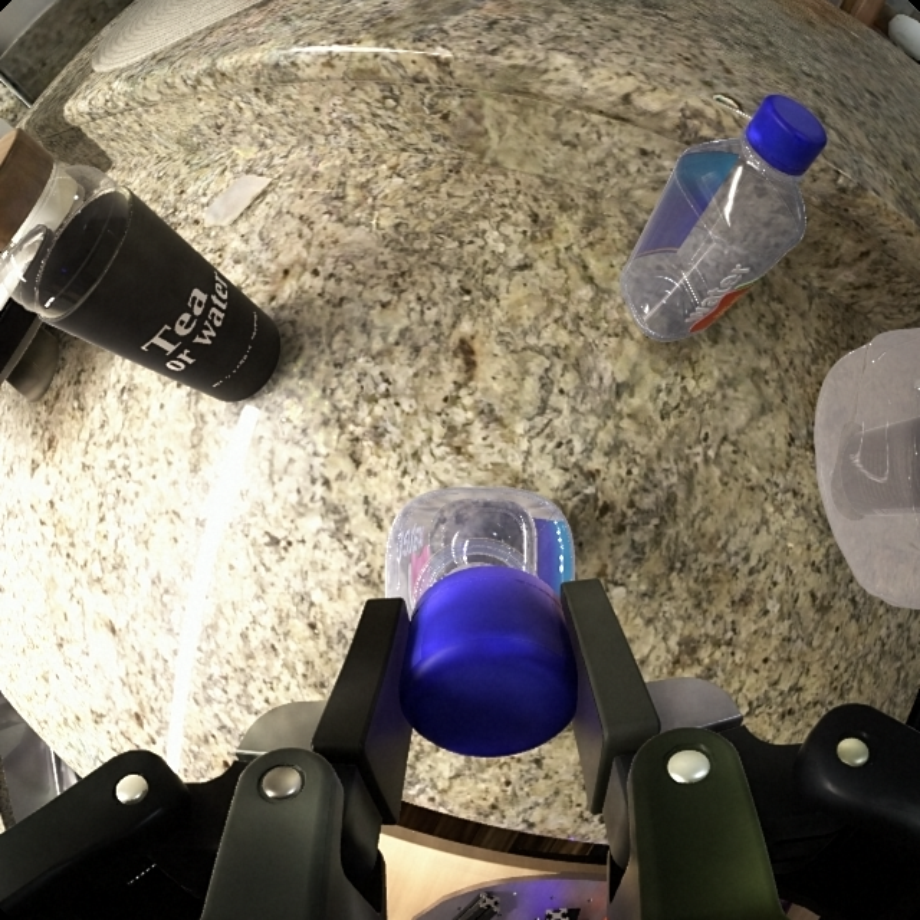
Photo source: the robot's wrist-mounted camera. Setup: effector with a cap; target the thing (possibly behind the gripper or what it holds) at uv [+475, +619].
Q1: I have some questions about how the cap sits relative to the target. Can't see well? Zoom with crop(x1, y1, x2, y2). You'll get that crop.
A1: crop(370, 500, 610, 740)
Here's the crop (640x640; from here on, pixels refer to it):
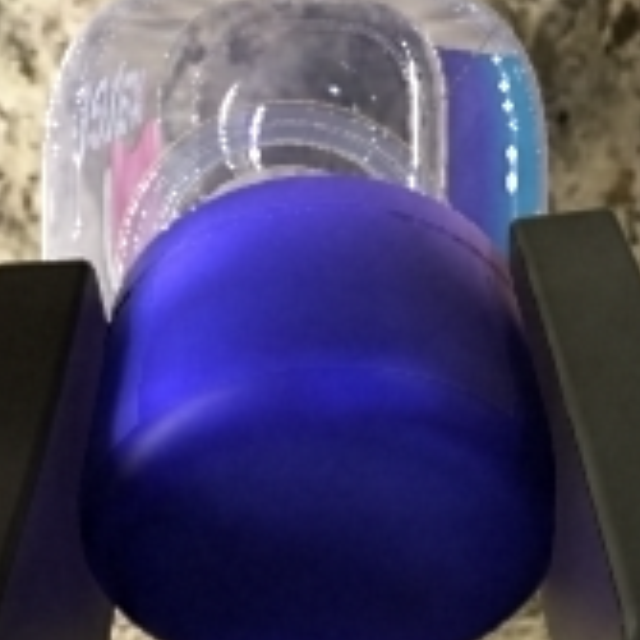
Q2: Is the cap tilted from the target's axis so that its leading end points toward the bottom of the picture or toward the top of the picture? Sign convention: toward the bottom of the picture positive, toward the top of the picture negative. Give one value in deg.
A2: -23
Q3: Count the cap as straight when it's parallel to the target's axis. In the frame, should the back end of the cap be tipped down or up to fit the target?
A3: up
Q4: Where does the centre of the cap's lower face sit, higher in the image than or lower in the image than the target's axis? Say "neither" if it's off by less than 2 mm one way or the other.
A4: neither
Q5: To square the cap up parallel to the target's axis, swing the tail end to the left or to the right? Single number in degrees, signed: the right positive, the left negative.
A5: -2
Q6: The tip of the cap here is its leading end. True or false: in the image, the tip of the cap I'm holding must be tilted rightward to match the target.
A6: True
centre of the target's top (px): (283, 318)
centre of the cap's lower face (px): (318, 349)
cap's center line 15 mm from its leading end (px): (323, 492)
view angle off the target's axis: 14°
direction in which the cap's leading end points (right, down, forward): [0.03, -0.28, 0.96]
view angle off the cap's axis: 39°
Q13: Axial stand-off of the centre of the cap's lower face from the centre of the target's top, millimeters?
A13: Hard to tell from nearly end-on: roughly 1 to 12 mm. A look from the side would help.
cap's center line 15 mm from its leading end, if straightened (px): (317, 413)
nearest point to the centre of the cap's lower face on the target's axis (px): (279, 345)
